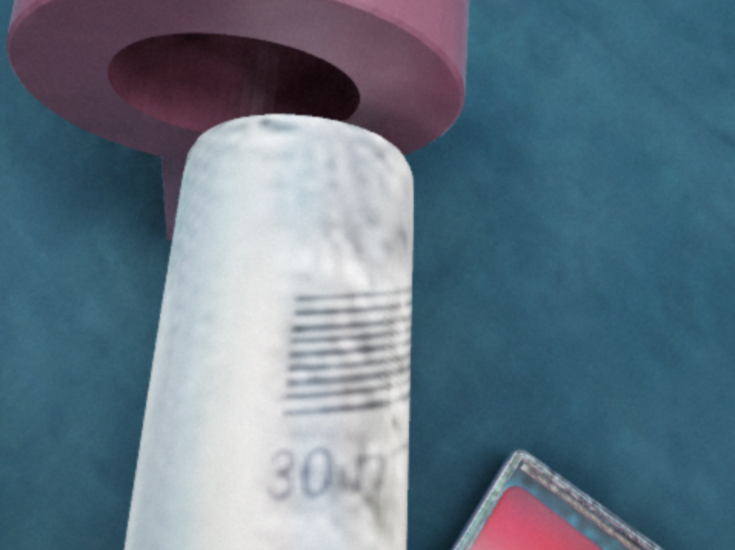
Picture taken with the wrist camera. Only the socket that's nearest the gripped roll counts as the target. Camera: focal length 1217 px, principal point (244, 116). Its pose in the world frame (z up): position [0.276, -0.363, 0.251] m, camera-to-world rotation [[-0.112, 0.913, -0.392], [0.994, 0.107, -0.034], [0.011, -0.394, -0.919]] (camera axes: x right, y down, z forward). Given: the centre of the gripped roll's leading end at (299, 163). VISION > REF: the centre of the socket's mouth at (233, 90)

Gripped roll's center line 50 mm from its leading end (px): (269, 490)
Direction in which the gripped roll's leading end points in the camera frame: [0.10, -0.87, 0.48]
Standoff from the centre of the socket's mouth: 6.8 mm
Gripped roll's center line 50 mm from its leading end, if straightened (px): (265, 495)
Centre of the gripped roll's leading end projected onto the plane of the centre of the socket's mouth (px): (303, 123)
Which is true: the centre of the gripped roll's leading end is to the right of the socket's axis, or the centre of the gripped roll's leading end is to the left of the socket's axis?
Right
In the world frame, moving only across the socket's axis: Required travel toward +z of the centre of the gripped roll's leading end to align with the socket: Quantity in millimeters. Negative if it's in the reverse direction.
9.6
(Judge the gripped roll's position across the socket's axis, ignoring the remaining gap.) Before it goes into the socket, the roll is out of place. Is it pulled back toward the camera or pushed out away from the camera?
Pushed out
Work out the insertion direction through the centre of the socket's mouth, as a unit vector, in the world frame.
[-1.00, 0.00, 0.00]
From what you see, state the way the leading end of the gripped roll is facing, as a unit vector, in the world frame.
[-1.00, -0.01, -0.09]
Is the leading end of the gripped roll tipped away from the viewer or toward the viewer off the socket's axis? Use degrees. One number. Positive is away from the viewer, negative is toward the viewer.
5
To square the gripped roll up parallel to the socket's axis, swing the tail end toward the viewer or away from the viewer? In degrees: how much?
Away, 5 degrees
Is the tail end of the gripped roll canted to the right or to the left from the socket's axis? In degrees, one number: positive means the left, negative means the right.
0
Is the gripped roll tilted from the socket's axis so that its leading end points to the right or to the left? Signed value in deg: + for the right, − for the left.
0
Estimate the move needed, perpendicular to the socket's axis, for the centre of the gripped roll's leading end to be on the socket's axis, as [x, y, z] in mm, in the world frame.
[0.0, -11.2, 9.6]
